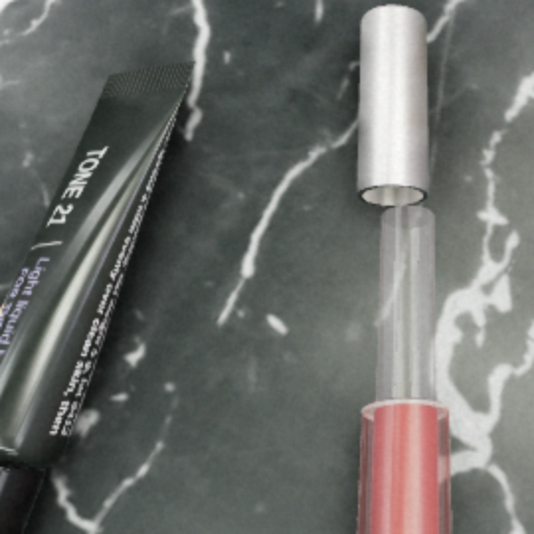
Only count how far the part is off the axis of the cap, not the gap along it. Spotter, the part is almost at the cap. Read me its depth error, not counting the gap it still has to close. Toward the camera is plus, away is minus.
-2.4 mm
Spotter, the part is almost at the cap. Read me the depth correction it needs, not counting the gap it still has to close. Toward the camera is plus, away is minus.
+2.4 mm
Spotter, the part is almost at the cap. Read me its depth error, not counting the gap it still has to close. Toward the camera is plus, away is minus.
-2.4 mm
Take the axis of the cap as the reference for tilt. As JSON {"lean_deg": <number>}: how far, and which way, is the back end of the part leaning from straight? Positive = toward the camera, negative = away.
{"lean_deg": 10}
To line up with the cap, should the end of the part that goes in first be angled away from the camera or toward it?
toward
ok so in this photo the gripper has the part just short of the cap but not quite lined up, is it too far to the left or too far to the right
too far to the right
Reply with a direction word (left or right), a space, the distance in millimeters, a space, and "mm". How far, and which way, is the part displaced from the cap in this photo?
right 3.0 mm
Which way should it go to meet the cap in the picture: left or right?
Left
